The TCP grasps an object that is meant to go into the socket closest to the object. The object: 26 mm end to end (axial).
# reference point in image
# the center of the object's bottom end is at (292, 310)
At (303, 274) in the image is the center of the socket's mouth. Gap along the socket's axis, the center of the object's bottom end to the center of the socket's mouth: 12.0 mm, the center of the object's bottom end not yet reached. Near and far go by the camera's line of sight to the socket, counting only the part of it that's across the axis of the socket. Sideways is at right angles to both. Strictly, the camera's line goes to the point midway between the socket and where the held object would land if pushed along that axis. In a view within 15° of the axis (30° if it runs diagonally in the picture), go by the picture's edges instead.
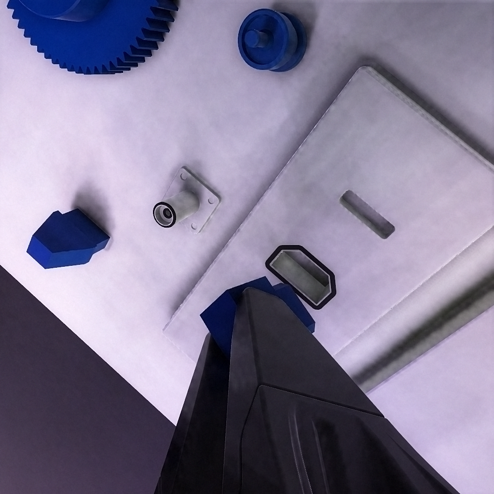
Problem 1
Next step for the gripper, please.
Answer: Swing the object's back end 17° to the right and 4° further from the camera, pivoting on its leading end. Shift the object 2.9 mm to the left and 4.9 mm nearer to the camera. Then guide it straight in.
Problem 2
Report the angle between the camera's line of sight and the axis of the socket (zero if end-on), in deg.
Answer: 30
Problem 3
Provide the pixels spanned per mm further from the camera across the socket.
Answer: 2.8
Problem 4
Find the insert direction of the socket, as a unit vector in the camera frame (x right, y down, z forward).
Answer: [0.39, -0.37, 0.84]
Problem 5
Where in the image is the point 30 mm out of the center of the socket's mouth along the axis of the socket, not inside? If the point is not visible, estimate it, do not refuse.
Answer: (269, 326)
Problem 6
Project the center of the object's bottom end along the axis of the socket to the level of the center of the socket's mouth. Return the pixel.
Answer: (304, 290)
